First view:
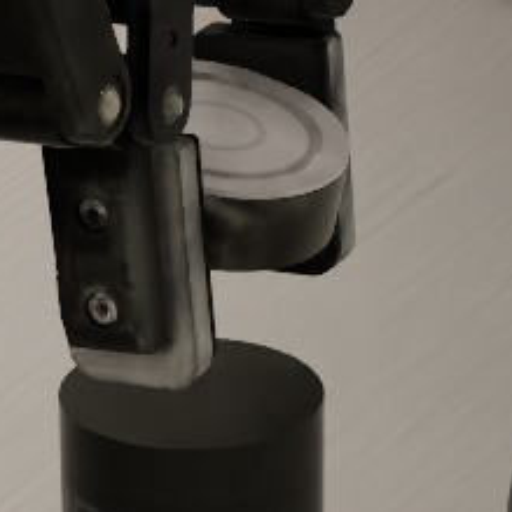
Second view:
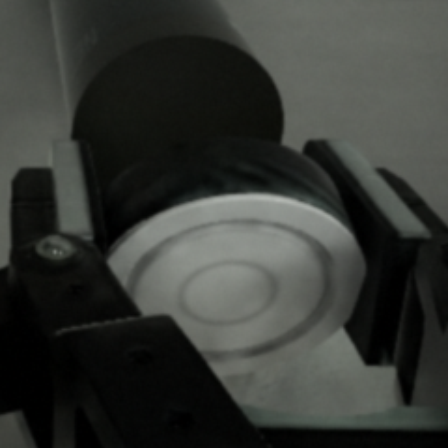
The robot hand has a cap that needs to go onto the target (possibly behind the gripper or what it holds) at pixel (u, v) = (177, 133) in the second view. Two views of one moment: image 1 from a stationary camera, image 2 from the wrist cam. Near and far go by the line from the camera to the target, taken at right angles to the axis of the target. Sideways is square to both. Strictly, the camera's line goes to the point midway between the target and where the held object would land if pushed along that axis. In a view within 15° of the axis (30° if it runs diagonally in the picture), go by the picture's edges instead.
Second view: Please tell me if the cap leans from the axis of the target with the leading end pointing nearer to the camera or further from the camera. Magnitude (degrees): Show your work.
If it were straight, the cap would be seen about 36° from end-on
It's seen about 47° from end-on
Its rear end leans 47 - 36 = 11° further from the camera, so its leading end points nearer to the camera
Final answer: Nearer, 11 degrees
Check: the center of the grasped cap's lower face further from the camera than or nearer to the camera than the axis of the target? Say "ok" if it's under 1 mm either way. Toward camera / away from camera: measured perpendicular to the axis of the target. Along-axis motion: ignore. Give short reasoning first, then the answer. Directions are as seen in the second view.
The second view: leading end at [212, 232], target at [177, 133]
The first view: leading end at [200, 201], target at [191, 391]
Let g be the gap along the axis, d the offset away from the second view's camera, and s the offset to the right in the second view
s ≈ -0.3 mm
In the second view it looks 16.7 mm out along the axis: 0.49 g + 0.87 d = 16.7
In the first view it looks 27.9 mm out along the axis: 0.91 g - 0.05 d + 0.42 s = 27.9
Solving: g = 30.9 mm, d = 1.8 mm
Final answer: Further
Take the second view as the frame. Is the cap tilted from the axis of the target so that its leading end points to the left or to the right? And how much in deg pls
Right, 5 degrees
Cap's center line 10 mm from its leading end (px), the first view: [212, 141]
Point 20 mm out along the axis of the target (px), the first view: [189, 269]
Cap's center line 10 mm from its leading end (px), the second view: [224, 280]
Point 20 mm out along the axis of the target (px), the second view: [197, 187]
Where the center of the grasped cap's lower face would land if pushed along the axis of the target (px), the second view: [178, 141]
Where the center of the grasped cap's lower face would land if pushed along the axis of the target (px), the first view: [201, 393]
